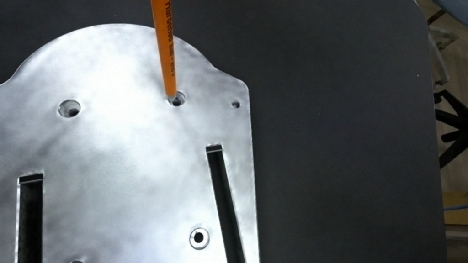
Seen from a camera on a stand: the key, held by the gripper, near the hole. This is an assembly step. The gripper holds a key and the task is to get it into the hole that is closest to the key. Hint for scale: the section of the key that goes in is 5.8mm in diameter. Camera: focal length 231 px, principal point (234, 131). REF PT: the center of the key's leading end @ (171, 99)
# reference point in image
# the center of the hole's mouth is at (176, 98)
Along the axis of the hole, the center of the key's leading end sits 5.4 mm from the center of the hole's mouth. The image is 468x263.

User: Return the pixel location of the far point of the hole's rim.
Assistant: (176, 91)
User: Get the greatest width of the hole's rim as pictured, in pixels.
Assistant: 16
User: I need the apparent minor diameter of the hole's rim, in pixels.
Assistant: 14
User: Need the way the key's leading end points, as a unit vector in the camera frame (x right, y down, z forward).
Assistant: [-0.19, 0.35, 0.92]
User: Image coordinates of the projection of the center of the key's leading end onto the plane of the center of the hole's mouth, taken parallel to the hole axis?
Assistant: (172, 102)
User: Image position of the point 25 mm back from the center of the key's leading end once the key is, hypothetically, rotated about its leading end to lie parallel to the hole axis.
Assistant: (171, 81)
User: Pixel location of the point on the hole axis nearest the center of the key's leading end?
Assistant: (176, 95)
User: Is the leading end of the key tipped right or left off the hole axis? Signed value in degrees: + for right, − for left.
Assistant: +2
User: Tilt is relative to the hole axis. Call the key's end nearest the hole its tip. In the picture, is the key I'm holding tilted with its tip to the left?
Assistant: No
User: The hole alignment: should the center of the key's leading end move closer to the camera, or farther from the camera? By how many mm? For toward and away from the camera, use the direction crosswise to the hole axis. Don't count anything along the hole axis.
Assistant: 3.2 mm farther
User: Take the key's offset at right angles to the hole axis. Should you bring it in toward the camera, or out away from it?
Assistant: Out away from it
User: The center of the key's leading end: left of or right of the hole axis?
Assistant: Left
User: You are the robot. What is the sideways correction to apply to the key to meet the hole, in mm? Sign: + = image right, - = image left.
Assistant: +3.4 mm
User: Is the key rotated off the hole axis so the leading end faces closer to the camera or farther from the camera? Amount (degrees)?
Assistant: 1° closer
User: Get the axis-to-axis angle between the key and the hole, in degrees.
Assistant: 2
